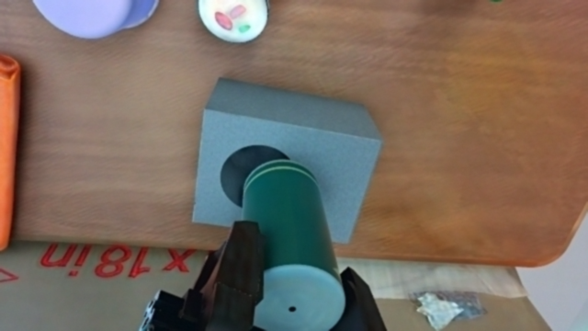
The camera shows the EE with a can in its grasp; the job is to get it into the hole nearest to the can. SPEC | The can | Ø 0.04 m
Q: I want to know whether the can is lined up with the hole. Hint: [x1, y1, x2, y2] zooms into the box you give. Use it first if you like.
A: [110, 31, 410, 331]
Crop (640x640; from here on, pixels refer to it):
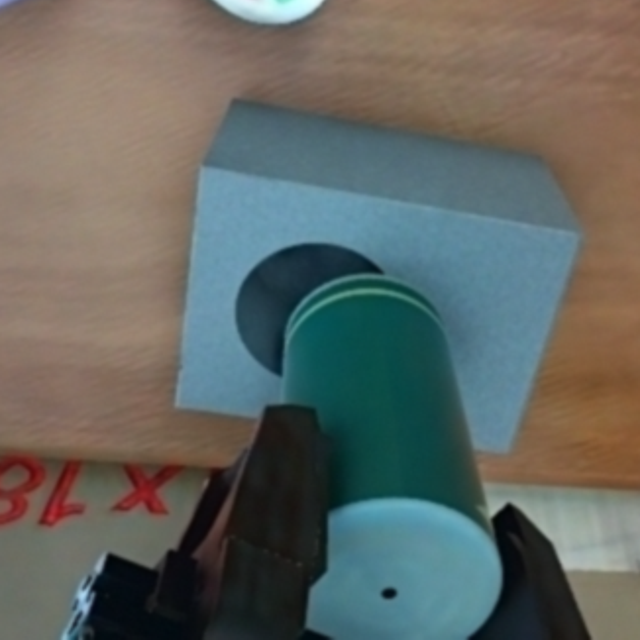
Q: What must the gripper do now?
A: Swing the can's back end 2° left, pivoting on its leading end. Shift the can 12 mm left and 6 mm toward the camera. Then push it straight in.
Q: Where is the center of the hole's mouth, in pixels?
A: [317, 317]
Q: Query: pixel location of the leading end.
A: [366, 342]
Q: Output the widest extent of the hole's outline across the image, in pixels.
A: 165 px
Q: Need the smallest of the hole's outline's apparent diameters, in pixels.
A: 141 px
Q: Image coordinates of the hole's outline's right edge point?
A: [399, 320]
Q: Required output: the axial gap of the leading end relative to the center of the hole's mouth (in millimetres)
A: 2 mm
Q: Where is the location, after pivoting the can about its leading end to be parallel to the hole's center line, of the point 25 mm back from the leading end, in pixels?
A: [366, 402]
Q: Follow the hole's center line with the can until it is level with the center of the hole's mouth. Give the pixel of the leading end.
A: [365, 338]
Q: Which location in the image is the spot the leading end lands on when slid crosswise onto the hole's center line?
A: [317, 321]
